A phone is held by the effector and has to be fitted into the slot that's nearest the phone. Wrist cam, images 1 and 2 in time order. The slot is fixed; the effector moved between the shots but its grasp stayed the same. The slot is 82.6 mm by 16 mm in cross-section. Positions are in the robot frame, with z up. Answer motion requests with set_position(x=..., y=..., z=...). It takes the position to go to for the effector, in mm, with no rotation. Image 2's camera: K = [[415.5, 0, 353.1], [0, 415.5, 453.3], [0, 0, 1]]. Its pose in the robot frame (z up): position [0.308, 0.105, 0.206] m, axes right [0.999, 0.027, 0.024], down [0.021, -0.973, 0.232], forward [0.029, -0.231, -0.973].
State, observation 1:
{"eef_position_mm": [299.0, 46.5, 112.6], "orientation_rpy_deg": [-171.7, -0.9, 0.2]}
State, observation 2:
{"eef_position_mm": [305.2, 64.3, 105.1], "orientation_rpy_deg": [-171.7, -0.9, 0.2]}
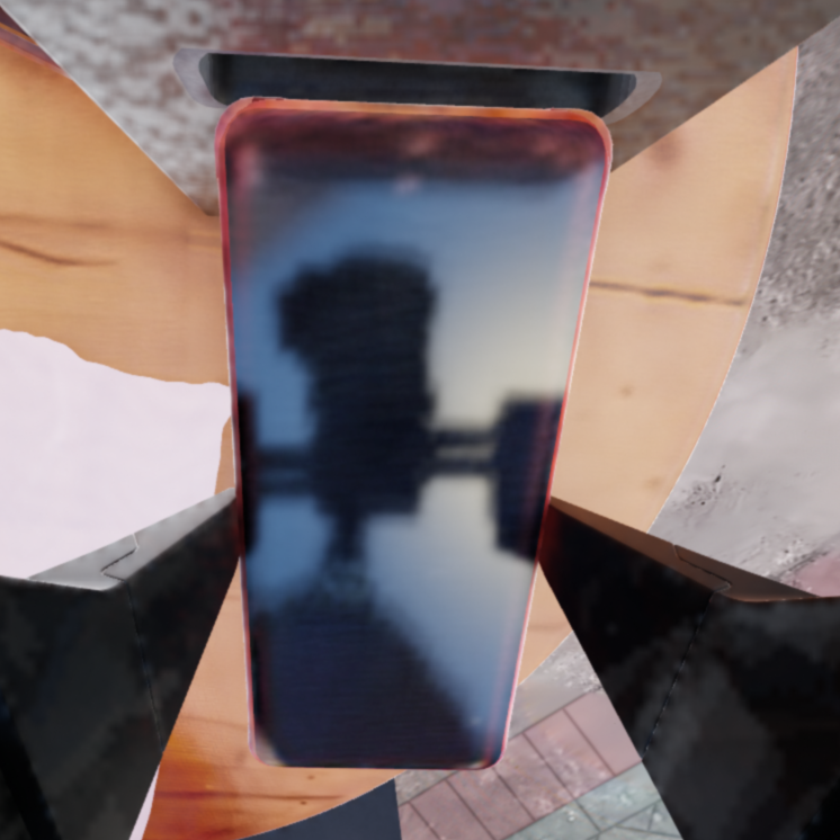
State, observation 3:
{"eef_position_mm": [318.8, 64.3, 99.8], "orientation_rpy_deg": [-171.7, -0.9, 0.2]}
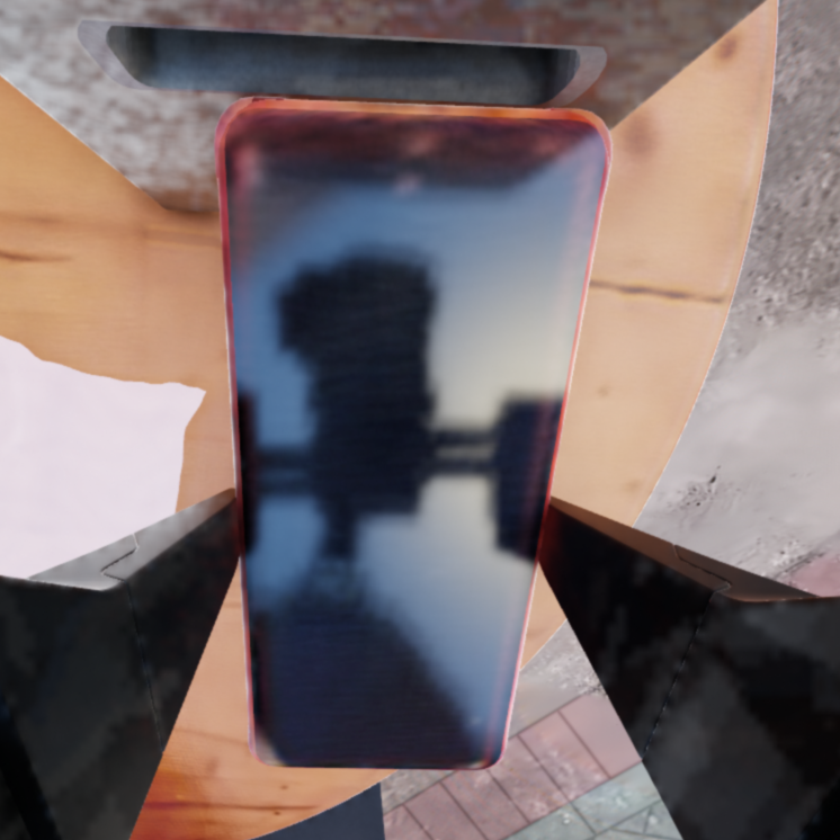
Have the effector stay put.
set_position(x=318.8, y=64.3, z=99.8)
